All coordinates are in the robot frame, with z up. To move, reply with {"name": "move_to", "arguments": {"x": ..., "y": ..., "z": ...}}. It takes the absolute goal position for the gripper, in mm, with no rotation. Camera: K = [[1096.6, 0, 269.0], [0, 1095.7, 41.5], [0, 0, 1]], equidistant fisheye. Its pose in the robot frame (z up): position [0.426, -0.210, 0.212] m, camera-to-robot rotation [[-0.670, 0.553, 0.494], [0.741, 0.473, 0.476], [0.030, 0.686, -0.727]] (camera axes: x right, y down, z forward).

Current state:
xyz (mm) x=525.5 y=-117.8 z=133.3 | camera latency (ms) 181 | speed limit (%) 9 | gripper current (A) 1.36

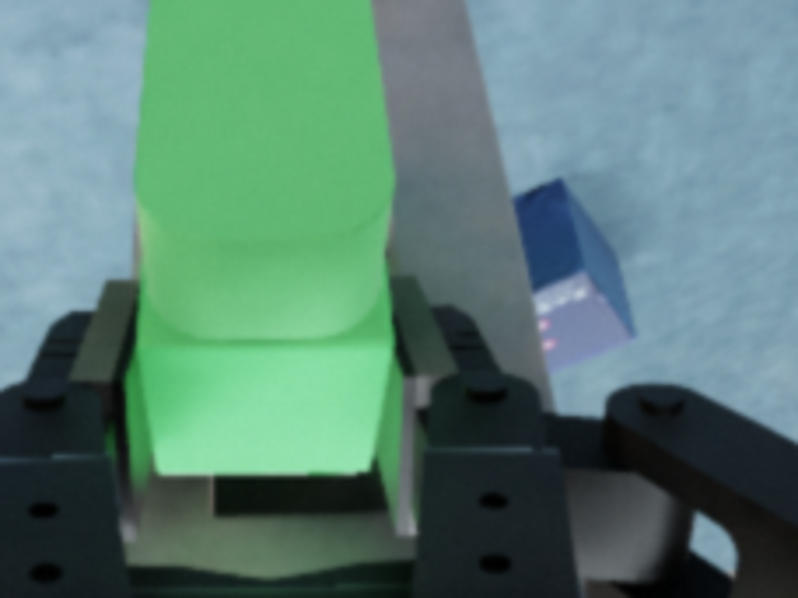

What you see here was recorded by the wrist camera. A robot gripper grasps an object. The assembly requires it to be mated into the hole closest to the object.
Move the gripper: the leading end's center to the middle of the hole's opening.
{"name": "move_to", "arguments": {"x": 523.9, "y": -108.8, "z": 136.9}}

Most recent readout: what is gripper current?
1.36 A

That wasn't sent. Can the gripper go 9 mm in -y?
{"name": "move_to", "arguments": {"x": 525.5, "y": -126.8, "z": 133.3}}
